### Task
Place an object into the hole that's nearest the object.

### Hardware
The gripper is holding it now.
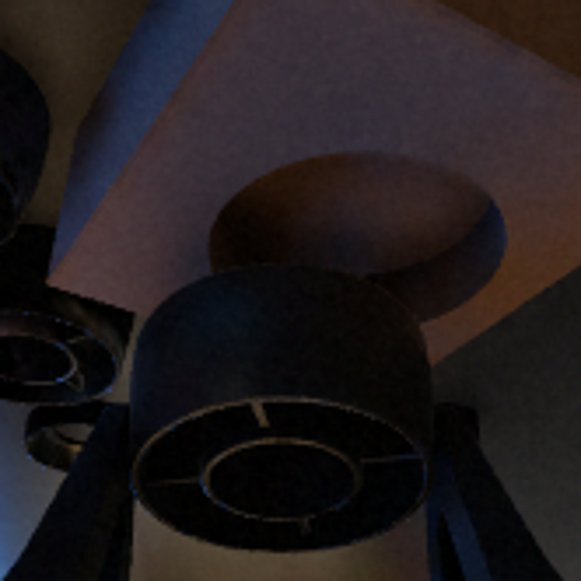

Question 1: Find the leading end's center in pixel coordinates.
[280, 359]
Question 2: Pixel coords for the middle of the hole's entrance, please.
[355, 255]
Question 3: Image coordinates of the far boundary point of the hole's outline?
[352, 334]
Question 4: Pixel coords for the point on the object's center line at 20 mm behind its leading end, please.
[281, 467]
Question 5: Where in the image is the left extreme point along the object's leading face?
[136, 364]
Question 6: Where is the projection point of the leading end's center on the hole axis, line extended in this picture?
[359, 338]
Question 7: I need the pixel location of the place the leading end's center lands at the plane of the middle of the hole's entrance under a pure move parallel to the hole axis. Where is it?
[281, 278]
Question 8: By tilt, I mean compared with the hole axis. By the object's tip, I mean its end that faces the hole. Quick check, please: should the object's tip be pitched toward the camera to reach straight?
Yes
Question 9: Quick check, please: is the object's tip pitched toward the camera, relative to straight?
No
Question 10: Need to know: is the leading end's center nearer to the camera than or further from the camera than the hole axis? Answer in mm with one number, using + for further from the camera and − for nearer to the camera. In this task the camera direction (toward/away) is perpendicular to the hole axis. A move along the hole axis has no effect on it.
+6.1
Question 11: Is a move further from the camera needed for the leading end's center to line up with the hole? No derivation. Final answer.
No
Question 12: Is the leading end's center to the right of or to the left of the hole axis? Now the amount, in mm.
Left, 12.6 mm
